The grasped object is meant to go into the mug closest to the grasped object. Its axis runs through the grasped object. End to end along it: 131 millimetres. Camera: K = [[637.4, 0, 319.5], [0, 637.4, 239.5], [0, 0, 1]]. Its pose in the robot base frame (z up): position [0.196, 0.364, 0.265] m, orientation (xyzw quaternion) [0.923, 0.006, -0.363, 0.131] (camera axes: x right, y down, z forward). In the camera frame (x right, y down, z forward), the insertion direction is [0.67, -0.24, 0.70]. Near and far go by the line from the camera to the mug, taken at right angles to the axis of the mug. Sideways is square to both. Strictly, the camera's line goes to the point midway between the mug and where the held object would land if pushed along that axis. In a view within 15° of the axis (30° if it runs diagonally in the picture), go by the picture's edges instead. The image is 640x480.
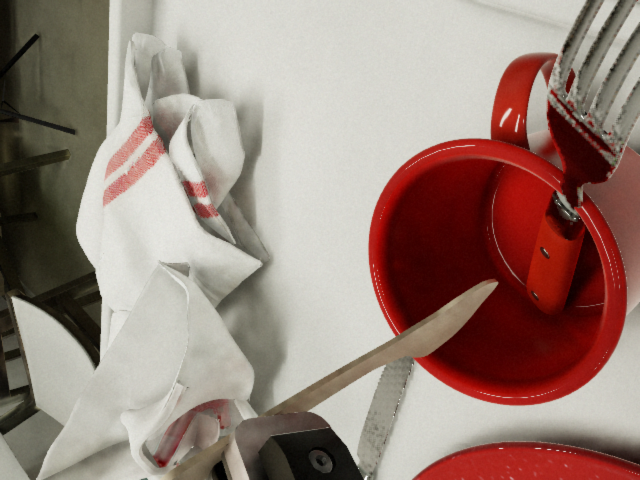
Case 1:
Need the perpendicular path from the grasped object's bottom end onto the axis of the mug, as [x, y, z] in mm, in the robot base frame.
[-2.9, 6.5, 0.0]

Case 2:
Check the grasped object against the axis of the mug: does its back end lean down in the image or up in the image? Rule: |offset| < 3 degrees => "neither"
neither

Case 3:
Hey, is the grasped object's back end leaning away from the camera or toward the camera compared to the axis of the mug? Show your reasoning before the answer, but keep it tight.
If it were straight, the grasped object would be seen about 35° from end-on
It's seen about 30° from end-on
Its back end leans 35 - 30 = 5° toward the camera, so its leading end points away from the camera
Answer: Toward

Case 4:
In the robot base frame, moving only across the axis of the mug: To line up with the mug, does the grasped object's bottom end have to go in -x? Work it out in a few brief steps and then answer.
Move down in the image ≈ -6.9 mm, along [0.58, -0.81, 0.00]
Move away from the camera ≈ -1.4 mm, along [-0.81, -0.58, 0.00]
x: -6.9 × 0.58 + -1.4 × -0.81 = -2.9 mm
Answer: Yes
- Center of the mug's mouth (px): (477, 279)
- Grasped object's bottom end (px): (480, 302)
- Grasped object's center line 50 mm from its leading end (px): (400, 349)
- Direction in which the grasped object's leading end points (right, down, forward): [0.62, -0.18, 0.76]
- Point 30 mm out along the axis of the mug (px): (427, 307)
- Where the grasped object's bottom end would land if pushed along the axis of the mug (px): (485, 299)
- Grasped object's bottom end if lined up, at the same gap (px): (472, 281)
